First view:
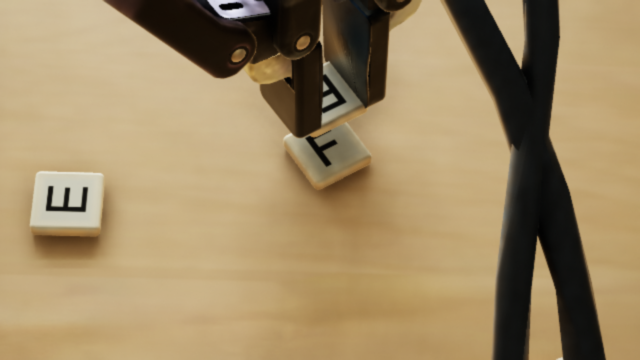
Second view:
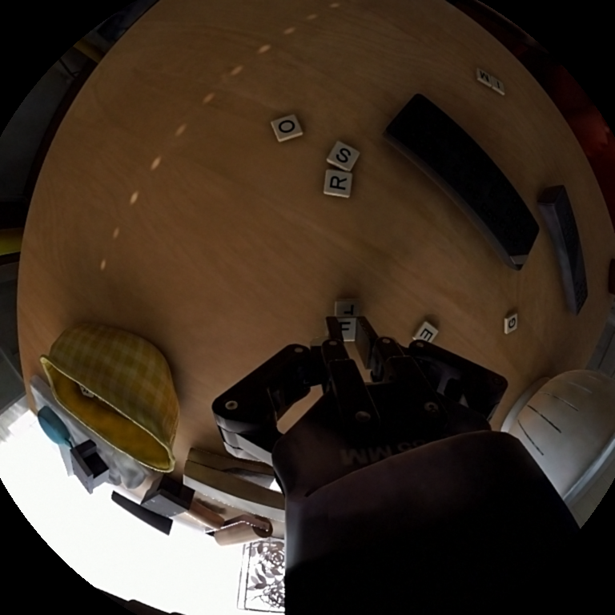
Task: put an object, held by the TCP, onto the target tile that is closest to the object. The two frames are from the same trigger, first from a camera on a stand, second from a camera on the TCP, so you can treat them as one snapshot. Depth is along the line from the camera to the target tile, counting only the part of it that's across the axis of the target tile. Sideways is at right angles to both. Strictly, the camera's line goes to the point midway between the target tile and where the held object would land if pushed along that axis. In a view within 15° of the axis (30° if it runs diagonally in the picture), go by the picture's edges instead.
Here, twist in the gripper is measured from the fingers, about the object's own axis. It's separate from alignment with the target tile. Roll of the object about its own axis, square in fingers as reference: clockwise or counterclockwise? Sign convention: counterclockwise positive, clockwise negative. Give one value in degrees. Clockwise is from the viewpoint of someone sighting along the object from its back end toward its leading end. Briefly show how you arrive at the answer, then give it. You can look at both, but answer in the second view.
Across its leading end, its midline runs from (331, 327) to (356, 327)
Square in the fingers, that would run from (331, 327) to (356, 327)
So it's rolled about 0°
Answer: 0
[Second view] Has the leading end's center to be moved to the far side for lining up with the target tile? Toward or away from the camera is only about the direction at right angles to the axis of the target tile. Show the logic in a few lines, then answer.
The second view: leading end at (343, 327), target tile at (347, 312)
The first view: leading end at (323, 102), target tile at (327, 146)
Let g be the gap along the axis, d the offset away from the second view's camera, and s the offset to the right in the second view
s ≈ -8.2 mm
In the second view it looks 7.4 mm out along the axis: 0.35 g + 0.93 d + 0.06 s = 7.4
In the first view it looks 12.0 mm out along the axis: 0.55 g + 0.31 d - 0.77 s = 12.0
Solving: g = 7.1 mm, d = 5.8 mm
Answer: No
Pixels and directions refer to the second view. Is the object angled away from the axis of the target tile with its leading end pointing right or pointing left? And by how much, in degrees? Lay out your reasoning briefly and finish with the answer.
Leading end at (343, 327)
10 mm back along its center line: (346, 332)
If it were straight, that would be at (346, 332)
The difference has a component of 0.1 px left
At about 1.46 px/mm, that's 0.1 / 1.46 = 0.1 mm
Its back end leans asin(0.1 / 10) = 1° that way, so its leading end points right
Answer: 1 degree right
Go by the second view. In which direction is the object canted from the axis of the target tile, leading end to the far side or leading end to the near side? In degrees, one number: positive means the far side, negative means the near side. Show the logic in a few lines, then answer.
Leading end at (343, 327)
10 mm back along its center line: (346, 332)
If it were straight, that would be at (346, 332)
The difference has a component of 0.1 px to the far side
At about 1.32 px/mm, that's 0.1 / 1.32 = 0.1 mm
Its back end leans asin(0.1 / 10) = 1° that way, so its leading end points to the near side
Answer: -1
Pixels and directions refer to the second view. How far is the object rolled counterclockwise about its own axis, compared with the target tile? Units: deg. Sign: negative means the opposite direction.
-1
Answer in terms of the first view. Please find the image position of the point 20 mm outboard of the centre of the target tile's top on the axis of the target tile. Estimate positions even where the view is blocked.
(331, 105)
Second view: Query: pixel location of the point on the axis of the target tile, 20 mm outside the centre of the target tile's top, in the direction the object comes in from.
(353, 321)
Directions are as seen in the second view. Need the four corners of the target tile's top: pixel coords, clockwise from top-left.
(335, 300), (360, 299), (359, 323), (335, 324)
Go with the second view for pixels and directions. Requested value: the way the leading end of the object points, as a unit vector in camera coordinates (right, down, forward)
[-0.04, -0.28, 0.96]
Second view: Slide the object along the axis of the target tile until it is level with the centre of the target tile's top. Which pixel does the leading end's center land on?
(342, 324)
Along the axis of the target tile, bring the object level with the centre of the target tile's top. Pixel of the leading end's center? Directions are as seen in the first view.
(322, 116)
